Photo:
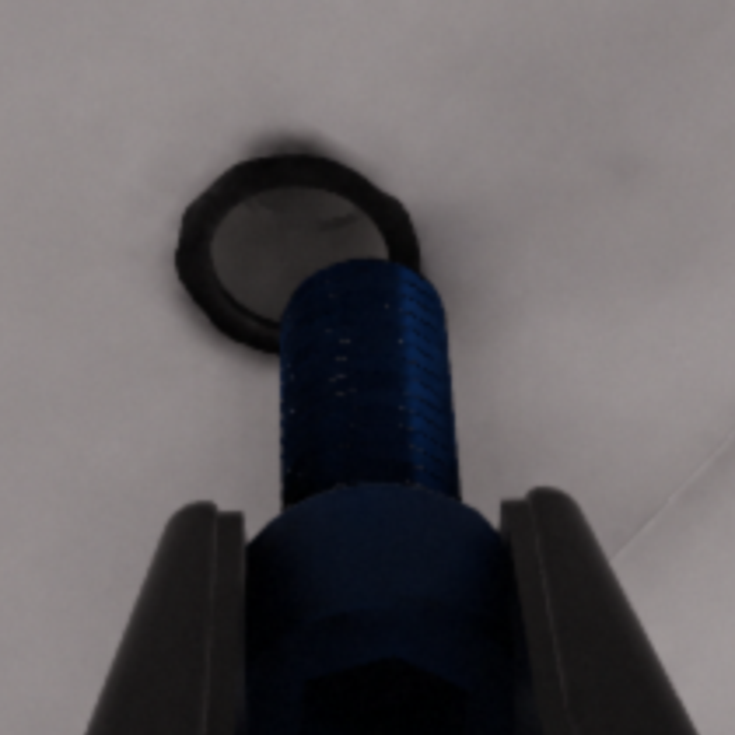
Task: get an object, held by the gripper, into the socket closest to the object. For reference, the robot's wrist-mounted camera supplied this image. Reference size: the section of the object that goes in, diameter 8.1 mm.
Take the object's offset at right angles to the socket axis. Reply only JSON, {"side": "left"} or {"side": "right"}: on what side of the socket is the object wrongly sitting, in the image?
{"side": "right"}
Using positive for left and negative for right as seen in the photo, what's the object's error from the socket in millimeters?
-3 mm
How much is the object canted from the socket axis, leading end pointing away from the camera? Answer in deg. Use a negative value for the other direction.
0.5
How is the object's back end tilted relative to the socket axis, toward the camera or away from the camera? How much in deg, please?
0.5° toward
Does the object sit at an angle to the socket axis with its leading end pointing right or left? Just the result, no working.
Left
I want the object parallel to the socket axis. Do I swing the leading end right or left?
Right
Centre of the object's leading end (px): [363, 318]
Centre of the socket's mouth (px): [299, 261]
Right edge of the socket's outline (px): [388, 268]
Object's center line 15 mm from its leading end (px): [372, 515]
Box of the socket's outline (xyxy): [210, 187, 388, 333]
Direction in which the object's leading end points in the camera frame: [-0.07, -0.56, 0.82]
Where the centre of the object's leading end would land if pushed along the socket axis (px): [364, 298]
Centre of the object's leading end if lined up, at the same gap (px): [297, 281]
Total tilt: 3.8°
